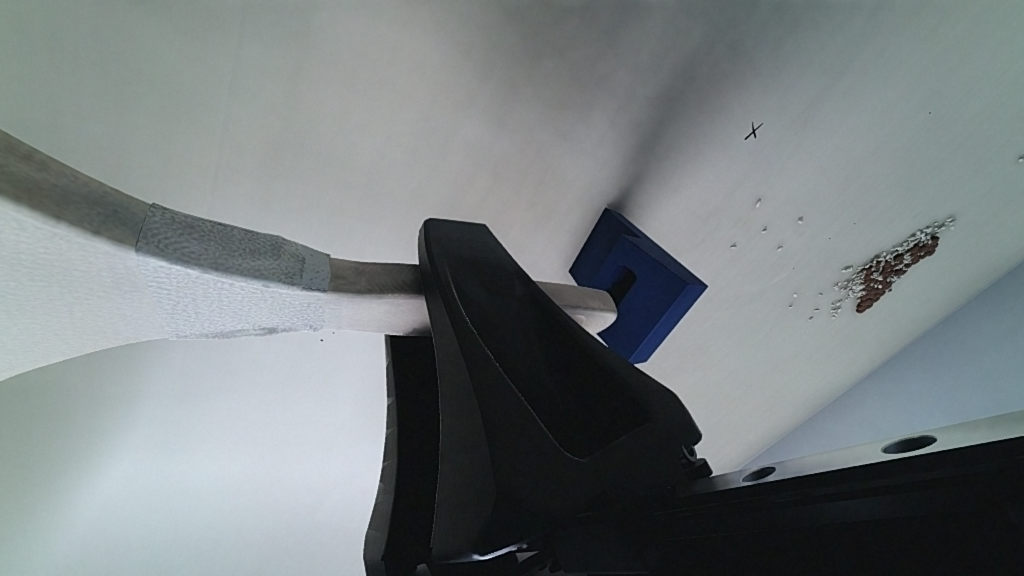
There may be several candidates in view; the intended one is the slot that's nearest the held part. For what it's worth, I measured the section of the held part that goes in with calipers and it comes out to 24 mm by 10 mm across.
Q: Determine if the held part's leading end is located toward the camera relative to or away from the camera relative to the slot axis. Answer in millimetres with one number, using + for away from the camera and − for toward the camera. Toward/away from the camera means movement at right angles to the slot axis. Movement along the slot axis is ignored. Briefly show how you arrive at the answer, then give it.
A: Leading end at (603, 317), slot at (613, 292)
Gap along the axis ≈ 12.7 mm
Pushed straight in, it lands at (621, 316)
Its miss has a component of 8.1 px toward the camera
Scale that way ≈ 2.01 px/mm
Offset = 8.1 / 2.01 = 4.0 mm
So: -4.0
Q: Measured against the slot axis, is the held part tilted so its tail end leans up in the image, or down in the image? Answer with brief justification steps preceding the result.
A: Leading end at (603, 317)
50 mm back along its center line: (500, 308)
If it were straight, that would be at (505, 321)
The difference has a component of 13.0 px up in the image
At about 3.18 px/mm, that's 13.0 / 3.18 = 4.1 mm
Its tail end leans asin(4.1 / 50) = 5° that way, so its leading end points down in the image
So: up
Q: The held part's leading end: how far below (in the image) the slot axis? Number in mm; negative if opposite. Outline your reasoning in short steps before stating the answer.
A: Leading end at (603, 317), slot at (613, 292)
Gap along the axis ≈ 12.7 mm
Pushed straight in, it lands at (621, 316)
Its miss has a component of 24.6 px down in the image
Scale that way ≈ 2.33 px/mm
Offset = 24.6 / 2.33 = 10.6 mm
So: 10.6
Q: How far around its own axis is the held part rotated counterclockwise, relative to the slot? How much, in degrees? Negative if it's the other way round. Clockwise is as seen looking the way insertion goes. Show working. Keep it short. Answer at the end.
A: Across its leading end, its midline runs from (598, 307) to (608, 328)
Matched to the slot, that would run from (596, 309) to (610, 325)
So it's rolled about 20° clockwise
So: -20
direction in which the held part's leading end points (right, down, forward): [0.81, 0.11, 0.58]
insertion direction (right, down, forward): [0.78, 0.03, 0.63]
